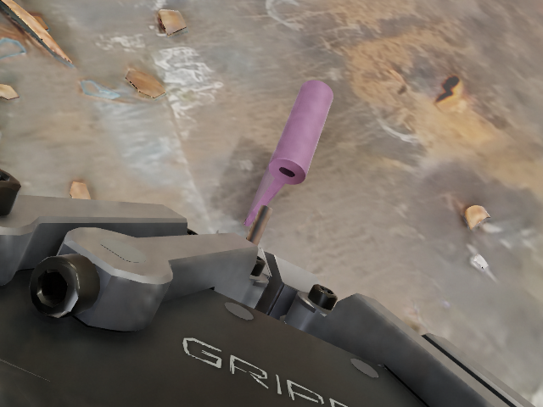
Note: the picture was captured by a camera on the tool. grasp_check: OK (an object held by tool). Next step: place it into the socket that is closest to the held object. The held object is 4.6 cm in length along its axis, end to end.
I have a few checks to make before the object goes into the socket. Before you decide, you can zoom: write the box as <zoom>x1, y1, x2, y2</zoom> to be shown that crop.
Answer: <zoom>200, 120, 370, 290</zoom>
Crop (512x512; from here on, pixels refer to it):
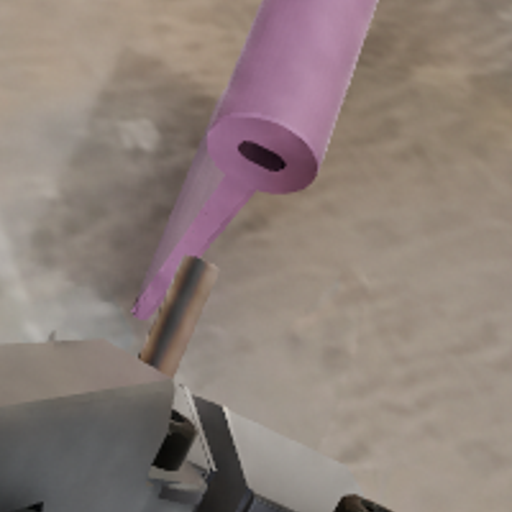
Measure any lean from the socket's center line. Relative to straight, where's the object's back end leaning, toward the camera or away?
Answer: It's leaning away from the camera.
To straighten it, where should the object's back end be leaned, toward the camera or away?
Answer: It should be leaned toward the camera.
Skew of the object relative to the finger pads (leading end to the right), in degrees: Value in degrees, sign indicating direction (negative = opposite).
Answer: -1
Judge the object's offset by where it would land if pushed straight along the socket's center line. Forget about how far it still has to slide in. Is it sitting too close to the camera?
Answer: Yes
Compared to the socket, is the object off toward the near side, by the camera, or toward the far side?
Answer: Toward the near side, 4.7 mm.
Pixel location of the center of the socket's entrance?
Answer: (261, 156)
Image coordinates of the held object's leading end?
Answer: (201, 261)
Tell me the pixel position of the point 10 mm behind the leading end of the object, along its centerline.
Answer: (169, 340)
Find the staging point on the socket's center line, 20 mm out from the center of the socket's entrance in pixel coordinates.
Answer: (213, 285)
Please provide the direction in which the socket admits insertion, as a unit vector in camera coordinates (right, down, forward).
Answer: [0.30, -0.78, 0.55]
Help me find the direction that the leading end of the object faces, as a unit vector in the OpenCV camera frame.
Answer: [0.36, -0.86, 0.36]
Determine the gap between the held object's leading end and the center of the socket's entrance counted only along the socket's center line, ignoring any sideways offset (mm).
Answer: 20.4
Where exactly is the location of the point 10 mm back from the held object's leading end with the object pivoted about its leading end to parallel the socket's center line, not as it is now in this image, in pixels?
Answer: (173, 333)
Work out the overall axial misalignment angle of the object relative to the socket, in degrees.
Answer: 12
